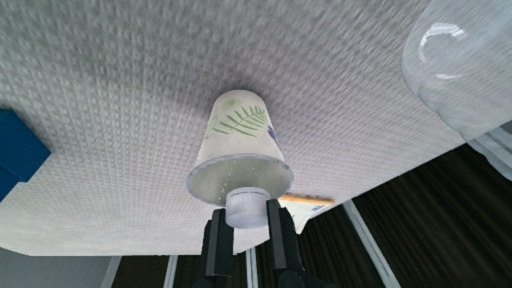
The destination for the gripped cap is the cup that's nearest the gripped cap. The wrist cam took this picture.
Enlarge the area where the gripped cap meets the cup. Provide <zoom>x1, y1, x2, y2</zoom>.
<zoom>110, 58, 340, 288</zoom>
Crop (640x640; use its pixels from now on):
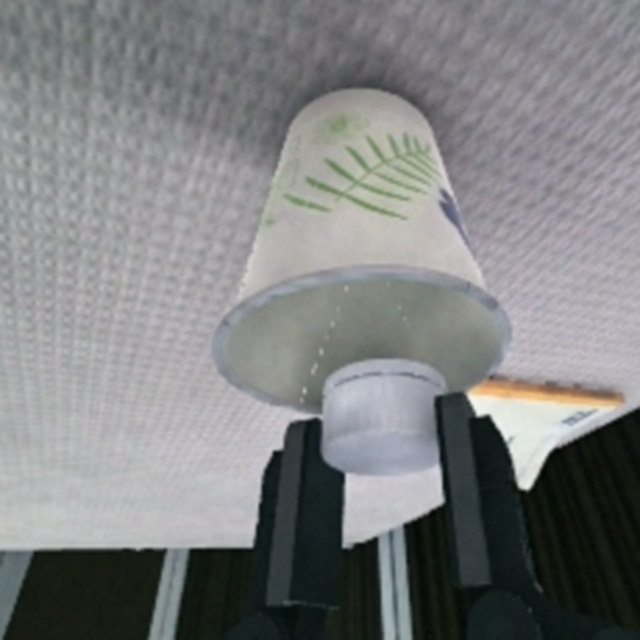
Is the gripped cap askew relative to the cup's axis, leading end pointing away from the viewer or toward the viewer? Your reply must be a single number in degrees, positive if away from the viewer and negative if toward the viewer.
2
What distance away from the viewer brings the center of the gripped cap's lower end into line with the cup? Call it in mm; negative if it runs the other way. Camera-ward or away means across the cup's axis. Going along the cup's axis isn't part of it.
-13
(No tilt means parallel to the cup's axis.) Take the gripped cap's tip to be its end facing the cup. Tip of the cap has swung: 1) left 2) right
2
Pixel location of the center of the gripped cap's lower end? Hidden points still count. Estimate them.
(385, 387)
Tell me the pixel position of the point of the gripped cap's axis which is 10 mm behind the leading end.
(385, 424)
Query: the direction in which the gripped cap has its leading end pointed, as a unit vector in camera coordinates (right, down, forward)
[-0.04, -0.74, 0.67]
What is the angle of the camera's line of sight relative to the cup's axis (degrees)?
64
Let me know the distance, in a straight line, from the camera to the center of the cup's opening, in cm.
12.5 cm
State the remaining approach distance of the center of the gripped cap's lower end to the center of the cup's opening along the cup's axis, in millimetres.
1 mm
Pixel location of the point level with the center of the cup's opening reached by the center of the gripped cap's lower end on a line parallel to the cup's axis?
(385, 383)
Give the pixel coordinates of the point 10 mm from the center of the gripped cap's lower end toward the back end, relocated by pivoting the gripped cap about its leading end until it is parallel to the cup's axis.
(387, 425)
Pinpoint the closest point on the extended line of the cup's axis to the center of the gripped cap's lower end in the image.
(370, 366)
